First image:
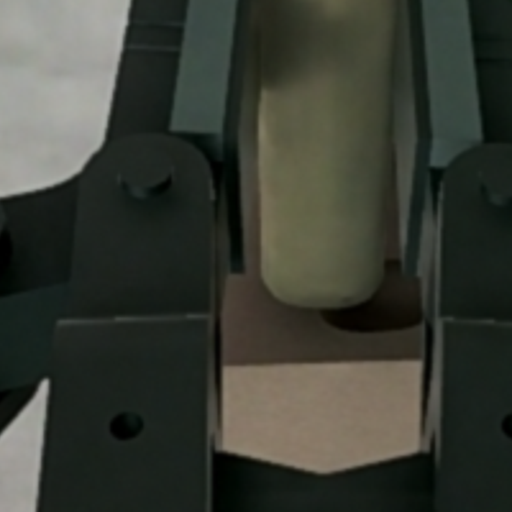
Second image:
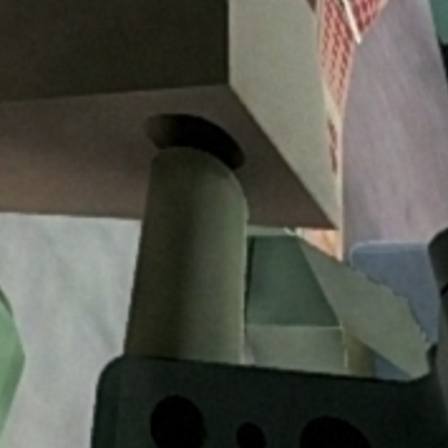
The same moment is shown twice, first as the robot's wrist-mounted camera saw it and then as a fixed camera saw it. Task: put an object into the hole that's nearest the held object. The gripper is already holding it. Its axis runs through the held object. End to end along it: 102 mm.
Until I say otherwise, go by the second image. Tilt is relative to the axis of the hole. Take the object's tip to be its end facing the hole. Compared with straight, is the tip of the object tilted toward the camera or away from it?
The tip is tilted 6° away from the camera.

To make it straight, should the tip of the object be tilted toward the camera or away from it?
The tip should be tilted 6° toward the camera.

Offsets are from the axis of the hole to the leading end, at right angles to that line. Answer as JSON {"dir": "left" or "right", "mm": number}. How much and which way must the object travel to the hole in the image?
{"dir": "left", "mm": 0.9}

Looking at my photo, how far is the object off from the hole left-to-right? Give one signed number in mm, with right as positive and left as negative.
+0.9 mm

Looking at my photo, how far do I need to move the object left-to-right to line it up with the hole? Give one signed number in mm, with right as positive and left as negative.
-0.9 mm

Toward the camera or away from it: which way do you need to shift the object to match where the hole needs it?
Toward

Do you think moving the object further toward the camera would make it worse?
No

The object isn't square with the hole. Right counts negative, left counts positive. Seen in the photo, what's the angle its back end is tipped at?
3°

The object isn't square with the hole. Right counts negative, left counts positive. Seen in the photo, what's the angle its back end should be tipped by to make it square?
-3°

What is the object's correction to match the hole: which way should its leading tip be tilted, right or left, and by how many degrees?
Left, 3 degrees
